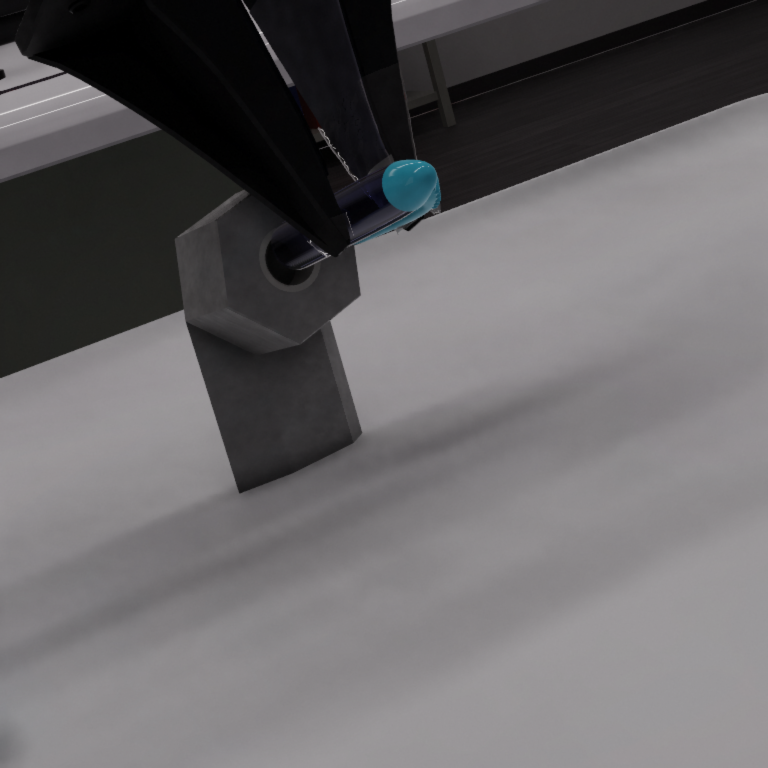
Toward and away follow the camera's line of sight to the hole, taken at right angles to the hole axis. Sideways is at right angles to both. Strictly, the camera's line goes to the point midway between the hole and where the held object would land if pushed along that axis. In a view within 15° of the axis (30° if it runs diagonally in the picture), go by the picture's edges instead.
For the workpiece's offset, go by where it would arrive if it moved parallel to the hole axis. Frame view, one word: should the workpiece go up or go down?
down
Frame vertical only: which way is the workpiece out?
Toward the top
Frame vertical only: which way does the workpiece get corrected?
Toward the bottom
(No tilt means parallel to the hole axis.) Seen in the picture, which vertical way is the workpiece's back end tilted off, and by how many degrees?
Up, 3°
